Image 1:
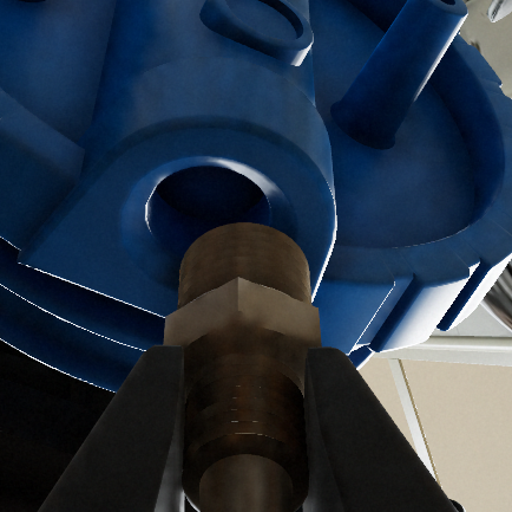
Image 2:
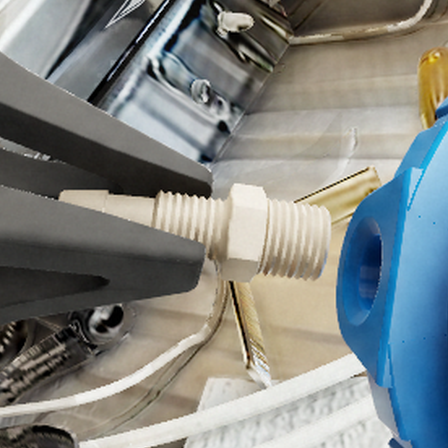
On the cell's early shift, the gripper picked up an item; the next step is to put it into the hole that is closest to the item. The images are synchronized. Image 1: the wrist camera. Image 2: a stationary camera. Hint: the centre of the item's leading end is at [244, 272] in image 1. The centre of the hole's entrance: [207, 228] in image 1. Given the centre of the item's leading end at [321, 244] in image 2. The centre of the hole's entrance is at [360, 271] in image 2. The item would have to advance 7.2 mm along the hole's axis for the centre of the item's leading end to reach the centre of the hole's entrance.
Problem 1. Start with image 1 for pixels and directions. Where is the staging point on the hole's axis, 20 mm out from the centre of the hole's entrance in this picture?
[200, 359]
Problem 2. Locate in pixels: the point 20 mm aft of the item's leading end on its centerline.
[245, 409]
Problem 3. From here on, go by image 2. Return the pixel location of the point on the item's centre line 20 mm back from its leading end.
[207, 228]
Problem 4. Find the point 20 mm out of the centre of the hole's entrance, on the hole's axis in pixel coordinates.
[248, 255]
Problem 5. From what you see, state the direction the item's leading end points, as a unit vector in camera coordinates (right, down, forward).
[0.98, 0.13, 0.15]
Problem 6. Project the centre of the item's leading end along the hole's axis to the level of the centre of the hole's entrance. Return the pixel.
[360, 249]
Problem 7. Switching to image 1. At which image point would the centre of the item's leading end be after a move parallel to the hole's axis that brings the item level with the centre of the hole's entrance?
[245, 228]
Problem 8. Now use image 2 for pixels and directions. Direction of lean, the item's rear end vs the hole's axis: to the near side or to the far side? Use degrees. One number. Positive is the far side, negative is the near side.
3
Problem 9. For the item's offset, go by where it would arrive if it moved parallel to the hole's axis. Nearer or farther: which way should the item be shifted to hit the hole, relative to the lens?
Nearer
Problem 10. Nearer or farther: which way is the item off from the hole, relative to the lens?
Farther
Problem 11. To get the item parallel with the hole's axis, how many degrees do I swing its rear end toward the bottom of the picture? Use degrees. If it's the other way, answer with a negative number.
0
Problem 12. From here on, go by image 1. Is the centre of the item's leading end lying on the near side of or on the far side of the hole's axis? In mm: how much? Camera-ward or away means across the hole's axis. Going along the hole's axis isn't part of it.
0.2 mm to the near side
